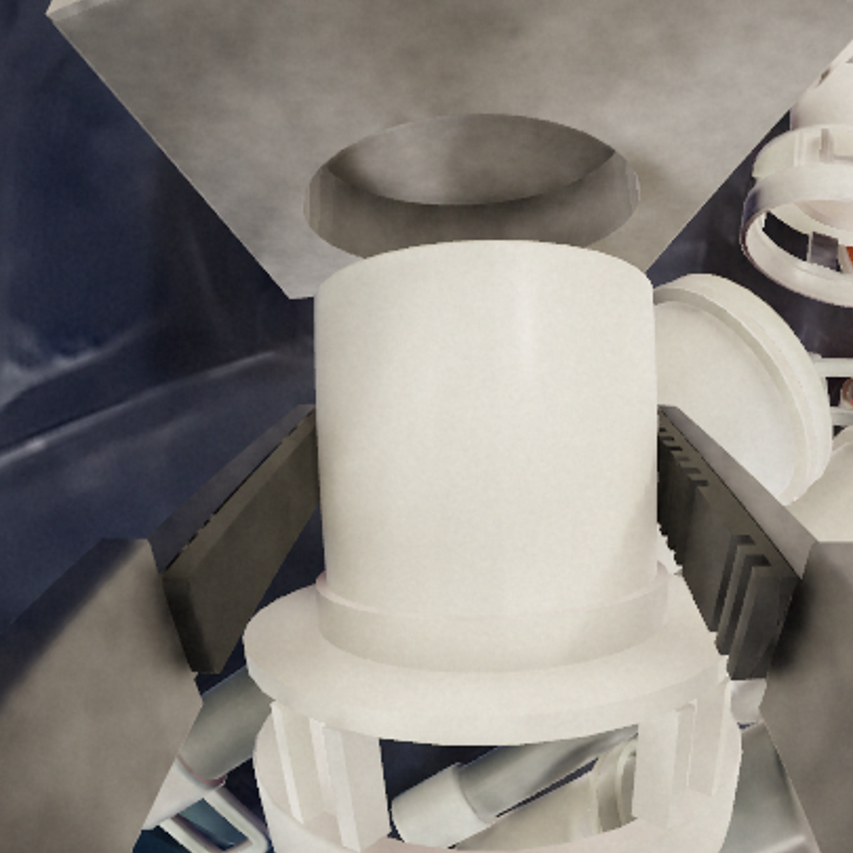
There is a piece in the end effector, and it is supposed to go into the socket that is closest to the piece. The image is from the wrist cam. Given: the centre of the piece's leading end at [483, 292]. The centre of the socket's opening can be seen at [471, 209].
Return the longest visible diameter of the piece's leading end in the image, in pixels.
336

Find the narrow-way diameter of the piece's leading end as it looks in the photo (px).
85

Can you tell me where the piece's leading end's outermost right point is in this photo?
[646, 293]

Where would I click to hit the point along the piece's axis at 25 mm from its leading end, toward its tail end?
[487, 450]

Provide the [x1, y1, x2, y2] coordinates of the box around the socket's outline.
[302, 113, 639, 268]

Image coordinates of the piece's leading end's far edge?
[484, 323]

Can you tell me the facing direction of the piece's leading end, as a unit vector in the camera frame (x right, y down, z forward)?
[-0.03, -0.99, -0.17]

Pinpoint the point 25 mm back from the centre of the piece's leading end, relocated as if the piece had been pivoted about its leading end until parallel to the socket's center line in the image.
[491, 449]

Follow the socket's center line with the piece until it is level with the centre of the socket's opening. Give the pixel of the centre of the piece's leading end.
[478, 193]

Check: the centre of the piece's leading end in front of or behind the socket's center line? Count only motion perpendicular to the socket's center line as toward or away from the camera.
in front

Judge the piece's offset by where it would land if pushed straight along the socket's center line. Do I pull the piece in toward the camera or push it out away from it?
Push it out away from the camera, 5.7 mm.

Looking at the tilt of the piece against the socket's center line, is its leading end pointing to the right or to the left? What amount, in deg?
1 degree right

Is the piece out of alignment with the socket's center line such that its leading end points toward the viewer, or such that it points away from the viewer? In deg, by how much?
5 degrees toward

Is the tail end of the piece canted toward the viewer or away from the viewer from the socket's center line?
away

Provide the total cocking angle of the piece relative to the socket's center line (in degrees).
5
